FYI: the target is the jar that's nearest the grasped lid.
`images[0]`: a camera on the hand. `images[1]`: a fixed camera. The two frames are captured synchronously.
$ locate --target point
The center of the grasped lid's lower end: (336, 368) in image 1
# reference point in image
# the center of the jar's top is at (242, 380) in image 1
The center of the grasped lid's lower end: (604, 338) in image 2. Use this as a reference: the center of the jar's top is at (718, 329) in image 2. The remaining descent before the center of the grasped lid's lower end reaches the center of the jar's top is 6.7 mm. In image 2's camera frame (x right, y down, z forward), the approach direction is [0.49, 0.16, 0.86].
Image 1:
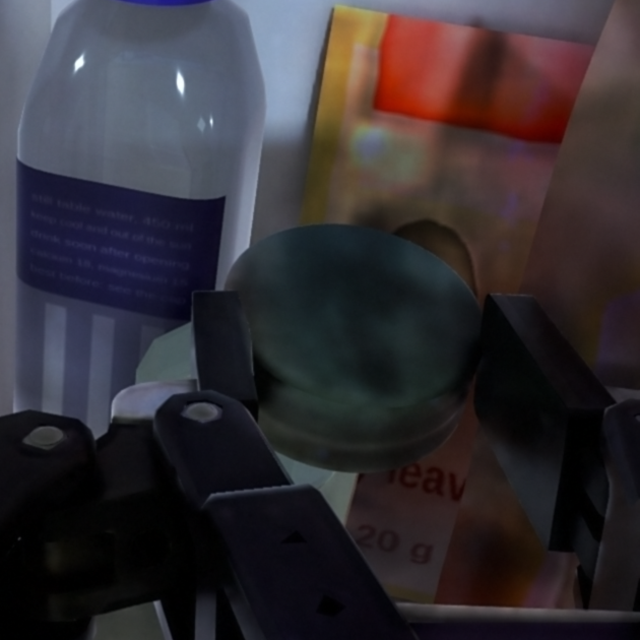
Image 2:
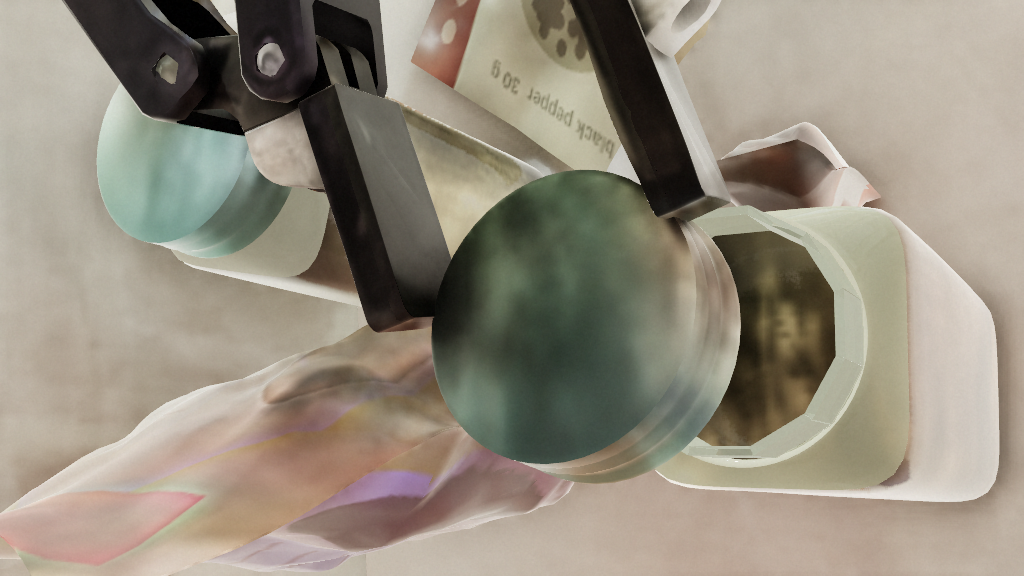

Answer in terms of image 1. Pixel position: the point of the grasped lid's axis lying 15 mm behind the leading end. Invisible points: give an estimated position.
(350, 307)
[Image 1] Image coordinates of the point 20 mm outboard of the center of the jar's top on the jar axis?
(254, 289)
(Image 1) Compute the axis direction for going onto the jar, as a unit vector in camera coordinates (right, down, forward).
[-0.04, 0.87, 0.49]
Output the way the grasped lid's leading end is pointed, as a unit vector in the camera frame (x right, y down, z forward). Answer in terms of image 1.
[-0.03, 0.79, 0.62]
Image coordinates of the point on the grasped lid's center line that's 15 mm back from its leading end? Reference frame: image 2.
(557, 310)
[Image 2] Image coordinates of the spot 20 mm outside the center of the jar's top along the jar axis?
(670, 311)
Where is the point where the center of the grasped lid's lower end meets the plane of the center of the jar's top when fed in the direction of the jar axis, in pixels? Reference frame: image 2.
(622, 343)
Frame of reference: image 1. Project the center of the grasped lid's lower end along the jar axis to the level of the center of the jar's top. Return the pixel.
(330, 398)
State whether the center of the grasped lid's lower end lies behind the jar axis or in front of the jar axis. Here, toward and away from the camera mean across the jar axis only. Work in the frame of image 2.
behind
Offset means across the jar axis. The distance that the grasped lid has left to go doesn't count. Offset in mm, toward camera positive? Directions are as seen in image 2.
-14.6 mm
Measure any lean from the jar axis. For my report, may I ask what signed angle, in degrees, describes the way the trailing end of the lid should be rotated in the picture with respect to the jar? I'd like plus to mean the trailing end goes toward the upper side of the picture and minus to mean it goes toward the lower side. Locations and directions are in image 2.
-7°
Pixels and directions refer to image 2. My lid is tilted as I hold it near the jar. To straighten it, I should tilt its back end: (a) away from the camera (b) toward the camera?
b
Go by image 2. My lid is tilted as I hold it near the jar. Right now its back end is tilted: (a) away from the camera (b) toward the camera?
a
